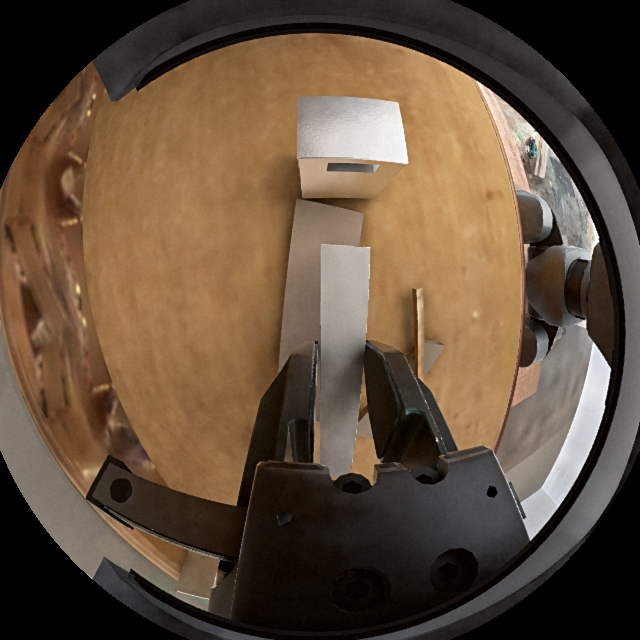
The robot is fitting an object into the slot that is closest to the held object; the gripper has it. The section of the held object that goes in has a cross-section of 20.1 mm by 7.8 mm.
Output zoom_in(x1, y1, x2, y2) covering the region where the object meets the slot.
zoom_in(100, 60, 490, 450)
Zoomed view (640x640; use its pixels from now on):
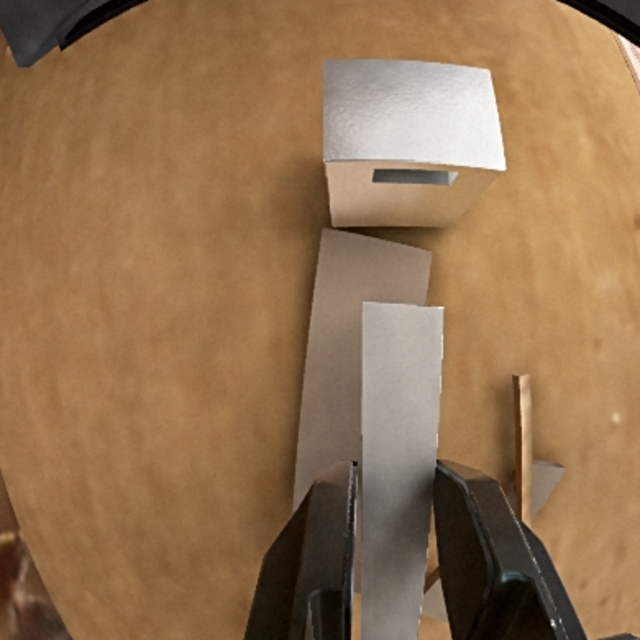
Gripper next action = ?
Tilt the object's rear end 3 degrees to the right, pivoting on its leading end. Twist it 11 degrees clockwise, as seen from its rear end. Move the object 4.3 mm to the right and 2.8 mm away from the viewer. Then slide it straight in.
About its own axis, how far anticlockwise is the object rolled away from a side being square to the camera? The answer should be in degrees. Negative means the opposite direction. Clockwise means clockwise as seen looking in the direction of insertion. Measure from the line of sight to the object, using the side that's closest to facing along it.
3
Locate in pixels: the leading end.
(403, 304)
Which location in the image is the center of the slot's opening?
(414, 176)
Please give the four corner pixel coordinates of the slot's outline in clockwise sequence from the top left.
(374, 168), (458, 172), (449, 185), (371, 182)
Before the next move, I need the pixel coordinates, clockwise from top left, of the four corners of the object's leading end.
(362, 302), (443, 304), (442, 307), (366, 304)
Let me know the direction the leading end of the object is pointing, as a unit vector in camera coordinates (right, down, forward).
[0.02, -0.97, -0.23]
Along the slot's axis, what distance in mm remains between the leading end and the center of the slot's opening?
36.4 mm
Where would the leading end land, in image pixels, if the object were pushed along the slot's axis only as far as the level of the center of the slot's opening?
(397, 173)
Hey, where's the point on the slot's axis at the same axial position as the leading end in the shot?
(420, 305)
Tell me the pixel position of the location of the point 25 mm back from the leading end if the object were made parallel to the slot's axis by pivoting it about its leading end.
(405, 401)
